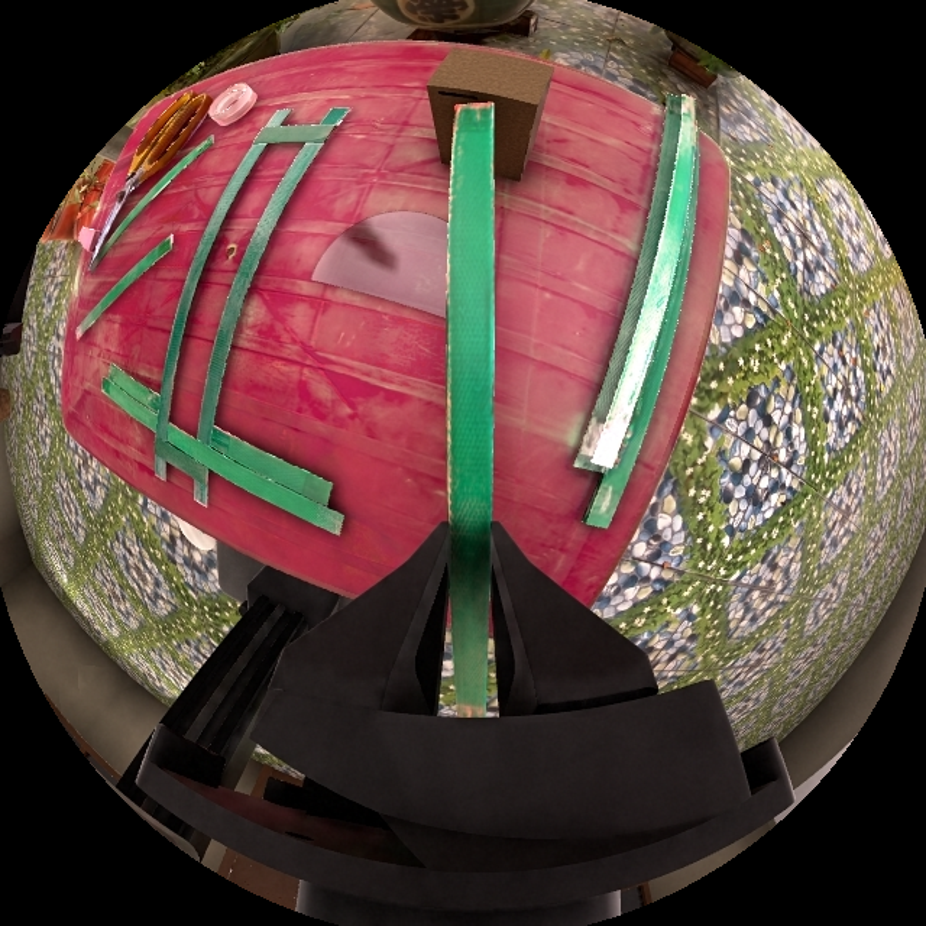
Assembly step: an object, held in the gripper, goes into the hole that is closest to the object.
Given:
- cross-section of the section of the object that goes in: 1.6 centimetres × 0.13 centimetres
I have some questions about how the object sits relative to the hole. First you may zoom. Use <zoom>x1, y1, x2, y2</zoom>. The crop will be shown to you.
<zoom>400, 40, 560, 200</zoom>
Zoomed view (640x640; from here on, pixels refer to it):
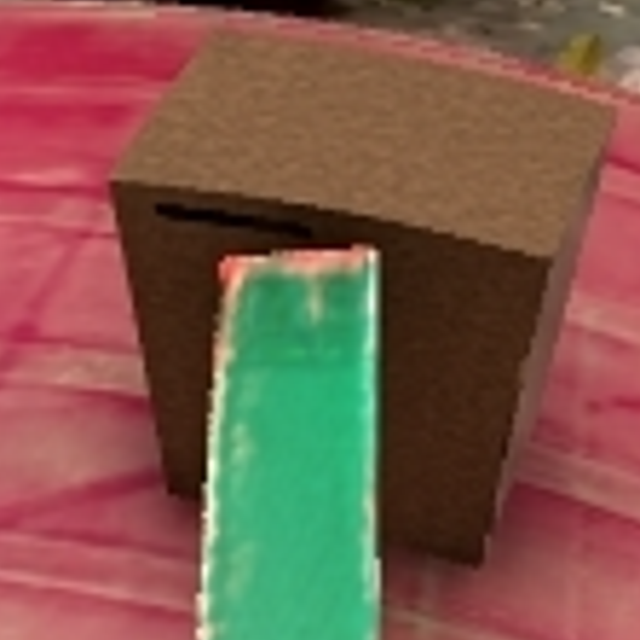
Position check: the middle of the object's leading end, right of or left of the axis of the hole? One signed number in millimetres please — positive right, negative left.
7.8
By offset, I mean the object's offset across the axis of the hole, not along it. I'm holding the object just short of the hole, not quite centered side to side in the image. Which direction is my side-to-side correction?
Leftward.
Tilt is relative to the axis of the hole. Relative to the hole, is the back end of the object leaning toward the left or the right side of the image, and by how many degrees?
Toward the right side, 16 degrees
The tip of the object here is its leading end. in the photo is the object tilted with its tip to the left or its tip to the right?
left
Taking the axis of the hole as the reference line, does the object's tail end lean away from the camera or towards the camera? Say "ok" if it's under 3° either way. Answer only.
towards
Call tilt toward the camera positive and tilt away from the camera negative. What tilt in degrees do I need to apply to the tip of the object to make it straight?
+8°
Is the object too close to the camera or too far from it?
Too close
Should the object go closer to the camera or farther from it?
Farther
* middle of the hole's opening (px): (233, 219)
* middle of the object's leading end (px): (298, 255)
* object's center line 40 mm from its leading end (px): (305, 519)
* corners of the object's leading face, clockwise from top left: (224, 258), (372, 248), (373, 253), (226, 264)
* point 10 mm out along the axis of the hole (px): (201, 273)
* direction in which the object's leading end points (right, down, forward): [0.00, -0.97, -0.24]
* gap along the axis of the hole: 4.9 mm
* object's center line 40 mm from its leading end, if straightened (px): (167, 515)
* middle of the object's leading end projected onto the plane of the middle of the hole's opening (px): (313, 229)
